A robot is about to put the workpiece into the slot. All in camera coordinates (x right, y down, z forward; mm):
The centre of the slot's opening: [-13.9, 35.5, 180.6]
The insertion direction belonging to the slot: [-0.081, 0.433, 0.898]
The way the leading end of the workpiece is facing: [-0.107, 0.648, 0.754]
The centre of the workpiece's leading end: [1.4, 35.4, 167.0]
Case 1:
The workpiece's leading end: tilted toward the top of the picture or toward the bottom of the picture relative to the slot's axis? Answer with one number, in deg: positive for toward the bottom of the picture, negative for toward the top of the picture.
15
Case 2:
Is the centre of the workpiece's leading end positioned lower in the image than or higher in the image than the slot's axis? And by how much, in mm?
Lower, 5.8 mm
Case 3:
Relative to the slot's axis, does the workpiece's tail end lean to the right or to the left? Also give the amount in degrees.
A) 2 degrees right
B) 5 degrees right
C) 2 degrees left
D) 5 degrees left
A
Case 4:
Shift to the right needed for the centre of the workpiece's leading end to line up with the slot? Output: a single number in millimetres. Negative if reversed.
-14.2
